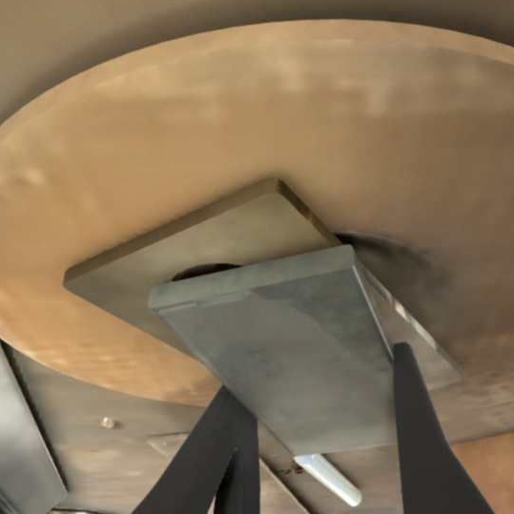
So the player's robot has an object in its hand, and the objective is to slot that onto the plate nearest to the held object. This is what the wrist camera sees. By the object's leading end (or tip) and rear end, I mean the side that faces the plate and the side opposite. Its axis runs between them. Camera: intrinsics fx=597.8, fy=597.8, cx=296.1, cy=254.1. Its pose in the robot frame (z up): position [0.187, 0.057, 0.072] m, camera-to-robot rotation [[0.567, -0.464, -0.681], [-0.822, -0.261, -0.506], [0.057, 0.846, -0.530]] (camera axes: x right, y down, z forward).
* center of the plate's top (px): (303, 349)
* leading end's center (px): (314, 366)
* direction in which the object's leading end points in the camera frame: [-0.01, -0.79, 0.62]
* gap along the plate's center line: 5.9 mm
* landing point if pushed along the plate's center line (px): (312, 342)

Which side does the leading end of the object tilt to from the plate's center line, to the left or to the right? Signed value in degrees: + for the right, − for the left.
2

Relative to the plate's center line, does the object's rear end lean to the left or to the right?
left

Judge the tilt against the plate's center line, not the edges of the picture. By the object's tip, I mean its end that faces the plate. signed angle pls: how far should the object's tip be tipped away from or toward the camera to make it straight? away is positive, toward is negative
-6°

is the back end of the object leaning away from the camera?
no

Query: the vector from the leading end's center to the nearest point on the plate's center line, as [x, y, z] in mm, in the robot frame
[-4.0, -0.3, 0.0]

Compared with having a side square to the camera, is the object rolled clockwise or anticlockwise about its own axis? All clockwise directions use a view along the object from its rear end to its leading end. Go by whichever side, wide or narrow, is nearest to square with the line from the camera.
anticlockwise

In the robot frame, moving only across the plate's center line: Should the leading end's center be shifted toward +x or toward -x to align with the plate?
-x

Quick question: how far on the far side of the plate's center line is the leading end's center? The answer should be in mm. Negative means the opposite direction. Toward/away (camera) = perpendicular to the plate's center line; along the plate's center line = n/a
-3.4

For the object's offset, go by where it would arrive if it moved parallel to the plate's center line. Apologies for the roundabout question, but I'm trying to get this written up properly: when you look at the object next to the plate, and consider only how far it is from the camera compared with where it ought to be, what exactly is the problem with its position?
It's too close to the camera

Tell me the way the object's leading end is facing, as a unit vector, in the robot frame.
[-0.06, -0.09, -0.99]
